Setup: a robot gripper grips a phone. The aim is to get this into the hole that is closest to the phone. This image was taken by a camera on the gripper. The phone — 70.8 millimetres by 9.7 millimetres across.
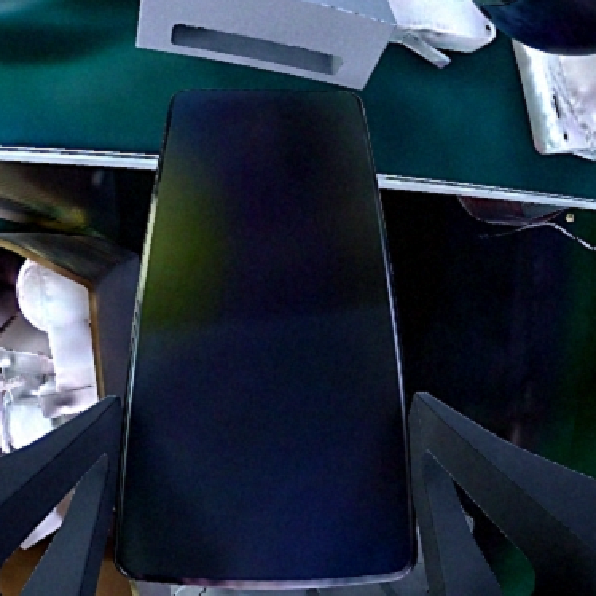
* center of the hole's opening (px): (258, 49)
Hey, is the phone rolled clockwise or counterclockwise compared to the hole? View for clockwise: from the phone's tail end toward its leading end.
counterclockwise
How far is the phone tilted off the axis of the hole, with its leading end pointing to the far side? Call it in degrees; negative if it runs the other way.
0
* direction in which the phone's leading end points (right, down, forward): [0.01, -0.83, 0.56]
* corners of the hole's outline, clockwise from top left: (173, 22), (344, 57), (335, 76), (169, 44)
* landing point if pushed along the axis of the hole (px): (265, 54)
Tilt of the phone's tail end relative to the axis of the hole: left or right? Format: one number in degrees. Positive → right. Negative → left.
0
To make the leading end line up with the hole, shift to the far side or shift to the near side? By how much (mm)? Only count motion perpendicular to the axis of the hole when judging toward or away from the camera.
2.6 mm to the near side
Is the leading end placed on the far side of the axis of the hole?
yes
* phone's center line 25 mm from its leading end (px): (266, 145)
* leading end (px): (266, 96)
